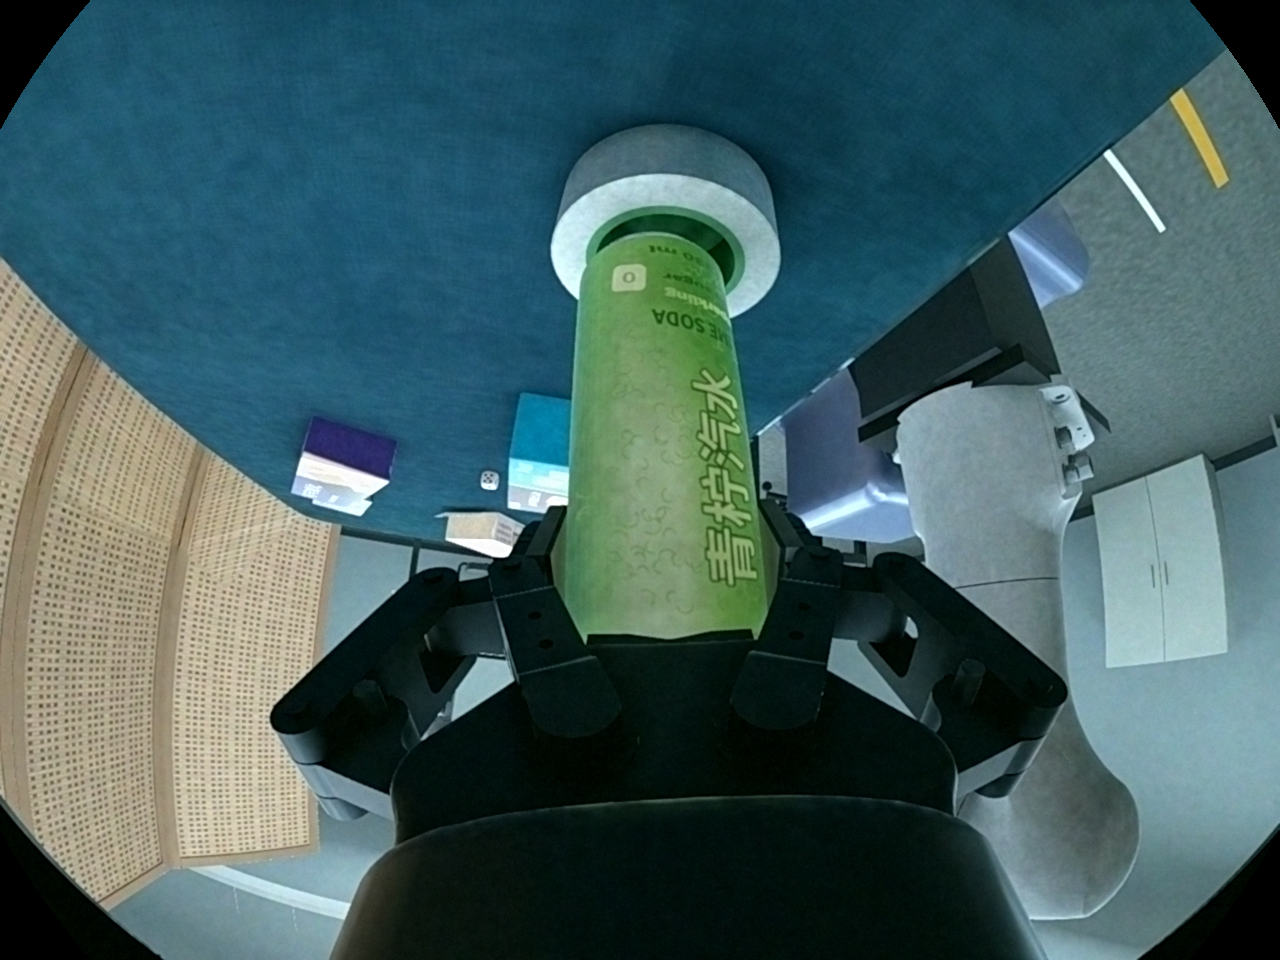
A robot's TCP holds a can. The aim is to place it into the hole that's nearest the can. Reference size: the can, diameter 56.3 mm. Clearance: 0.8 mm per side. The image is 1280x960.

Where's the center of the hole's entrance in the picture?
(665, 264)
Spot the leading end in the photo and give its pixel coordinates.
(650, 278)
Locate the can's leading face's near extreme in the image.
(652, 229)
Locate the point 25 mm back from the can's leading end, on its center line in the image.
(653, 323)
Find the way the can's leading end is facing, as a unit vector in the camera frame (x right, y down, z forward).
[-0.02, -0.91, 0.41]
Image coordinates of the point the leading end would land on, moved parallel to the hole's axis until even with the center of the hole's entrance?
(652, 260)
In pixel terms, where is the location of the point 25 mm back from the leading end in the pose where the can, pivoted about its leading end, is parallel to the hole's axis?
(647, 327)
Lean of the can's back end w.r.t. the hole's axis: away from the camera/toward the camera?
toward
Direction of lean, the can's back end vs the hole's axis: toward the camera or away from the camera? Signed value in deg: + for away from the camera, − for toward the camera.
-6
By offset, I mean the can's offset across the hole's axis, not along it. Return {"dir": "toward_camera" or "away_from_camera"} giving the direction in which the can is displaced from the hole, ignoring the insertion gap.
{"dir": "toward_camera"}
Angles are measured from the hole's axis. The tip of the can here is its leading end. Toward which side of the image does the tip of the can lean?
Left
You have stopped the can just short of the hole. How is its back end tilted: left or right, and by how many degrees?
Right, 5°
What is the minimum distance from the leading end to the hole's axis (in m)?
0.0058
